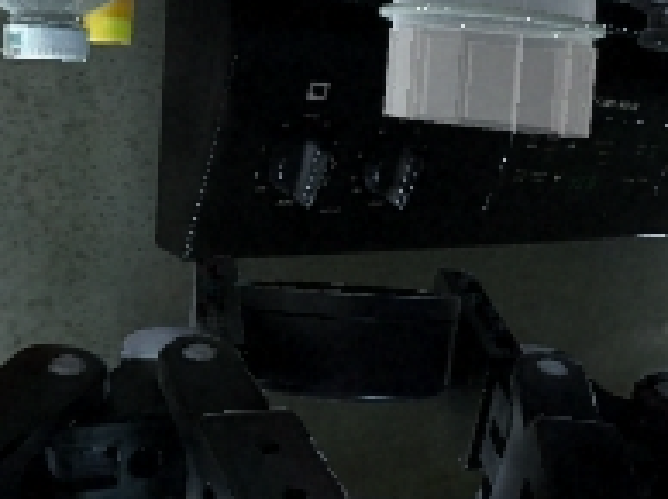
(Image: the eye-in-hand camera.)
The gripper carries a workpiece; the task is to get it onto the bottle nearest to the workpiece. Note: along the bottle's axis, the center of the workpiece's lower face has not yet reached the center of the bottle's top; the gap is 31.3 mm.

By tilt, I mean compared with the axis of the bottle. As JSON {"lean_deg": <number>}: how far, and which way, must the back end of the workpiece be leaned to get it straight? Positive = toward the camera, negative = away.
{"lean_deg": -11}
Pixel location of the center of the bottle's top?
(486, 123)
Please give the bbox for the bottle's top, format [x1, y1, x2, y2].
[384, 112, 587, 137]
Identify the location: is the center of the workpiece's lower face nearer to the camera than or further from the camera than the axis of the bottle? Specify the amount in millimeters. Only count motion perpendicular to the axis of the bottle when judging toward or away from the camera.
Can't tell exactly from this view: somewhere between 15.0 mm nearer and 16.0 mm further. A closer look or another angle would help.
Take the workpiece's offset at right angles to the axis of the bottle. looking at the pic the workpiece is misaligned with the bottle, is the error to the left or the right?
to the left
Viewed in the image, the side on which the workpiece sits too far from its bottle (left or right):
Left
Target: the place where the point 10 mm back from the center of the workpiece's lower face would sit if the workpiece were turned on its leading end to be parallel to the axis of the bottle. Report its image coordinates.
(339, 341)
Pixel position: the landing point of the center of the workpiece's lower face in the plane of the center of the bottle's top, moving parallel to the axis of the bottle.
(362, 110)
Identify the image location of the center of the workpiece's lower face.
(345, 287)
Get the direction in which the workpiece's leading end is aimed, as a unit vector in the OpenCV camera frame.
[0.06, -1.00, 0.01]
